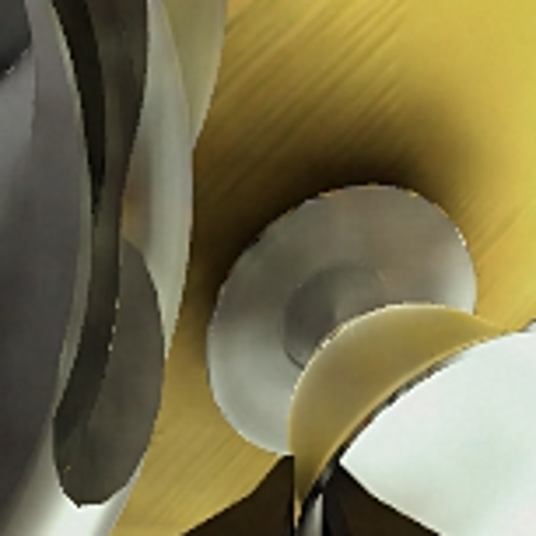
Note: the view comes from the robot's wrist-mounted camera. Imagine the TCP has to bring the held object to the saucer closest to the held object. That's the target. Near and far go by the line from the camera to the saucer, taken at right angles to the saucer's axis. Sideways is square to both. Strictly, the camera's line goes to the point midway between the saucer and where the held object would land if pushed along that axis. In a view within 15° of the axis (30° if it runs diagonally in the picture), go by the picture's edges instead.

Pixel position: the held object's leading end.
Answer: [363, 368]

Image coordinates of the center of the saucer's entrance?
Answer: [352, 331]

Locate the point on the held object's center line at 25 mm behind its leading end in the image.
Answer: [410, 424]

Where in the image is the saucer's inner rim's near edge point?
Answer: [266, 244]

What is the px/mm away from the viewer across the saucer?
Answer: 2.6

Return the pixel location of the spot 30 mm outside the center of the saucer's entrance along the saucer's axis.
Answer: [401, 379]

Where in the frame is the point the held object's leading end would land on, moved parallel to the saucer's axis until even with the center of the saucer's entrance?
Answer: [321, 325]

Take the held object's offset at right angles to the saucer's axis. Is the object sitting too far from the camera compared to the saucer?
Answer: No

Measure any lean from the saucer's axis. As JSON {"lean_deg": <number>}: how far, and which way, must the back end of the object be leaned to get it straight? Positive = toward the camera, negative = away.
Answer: {"lean_deg": 5}

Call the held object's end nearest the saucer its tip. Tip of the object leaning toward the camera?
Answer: Yes

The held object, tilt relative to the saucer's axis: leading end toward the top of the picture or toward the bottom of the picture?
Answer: Up
